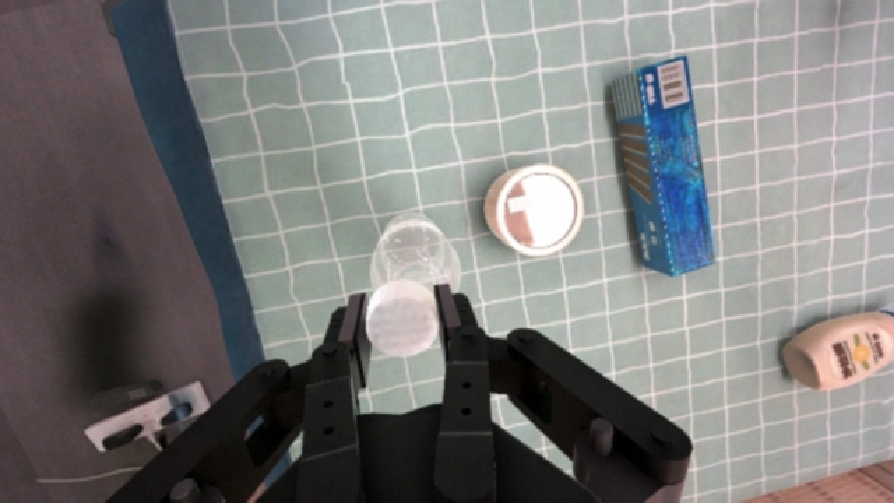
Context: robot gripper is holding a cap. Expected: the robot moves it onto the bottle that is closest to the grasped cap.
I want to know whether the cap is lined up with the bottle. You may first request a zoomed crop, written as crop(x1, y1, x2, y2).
crop(330, 220, 470, 360)
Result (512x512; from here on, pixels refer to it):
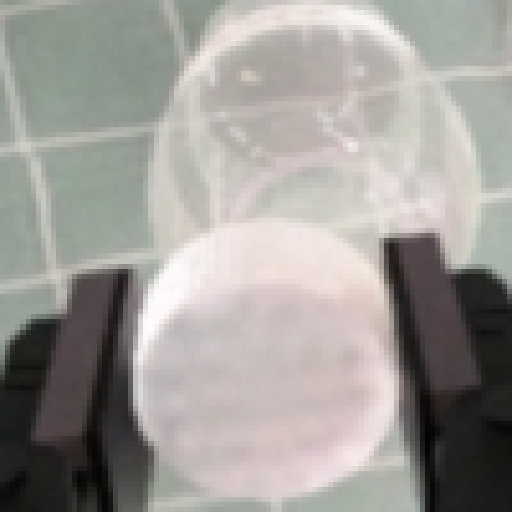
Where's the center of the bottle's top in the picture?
[326, 273]
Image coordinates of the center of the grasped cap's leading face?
[268, 332]
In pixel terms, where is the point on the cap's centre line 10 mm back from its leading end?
[268, 376]
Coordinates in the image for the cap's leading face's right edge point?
[395, 322]
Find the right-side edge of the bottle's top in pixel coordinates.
[417, 266]
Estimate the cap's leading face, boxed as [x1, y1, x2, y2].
[139, 218, 394, 439]
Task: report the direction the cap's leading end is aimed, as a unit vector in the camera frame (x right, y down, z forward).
[-0.10, -0.36, 0.93]
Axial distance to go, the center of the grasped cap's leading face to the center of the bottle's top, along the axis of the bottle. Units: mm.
Hard to tell at this size: roughly 19 to 41 mm. A closer look would help.
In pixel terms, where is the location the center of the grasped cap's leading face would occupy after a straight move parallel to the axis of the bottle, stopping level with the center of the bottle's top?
[269, 256]
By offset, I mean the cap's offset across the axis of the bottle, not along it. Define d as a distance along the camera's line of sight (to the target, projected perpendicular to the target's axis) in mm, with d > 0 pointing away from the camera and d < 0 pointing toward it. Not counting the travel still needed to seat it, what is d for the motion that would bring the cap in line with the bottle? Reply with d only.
3.1
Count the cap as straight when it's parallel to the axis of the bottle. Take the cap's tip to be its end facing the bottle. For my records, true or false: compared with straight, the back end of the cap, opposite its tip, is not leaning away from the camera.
False
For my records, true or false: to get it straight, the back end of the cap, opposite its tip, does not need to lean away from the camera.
True
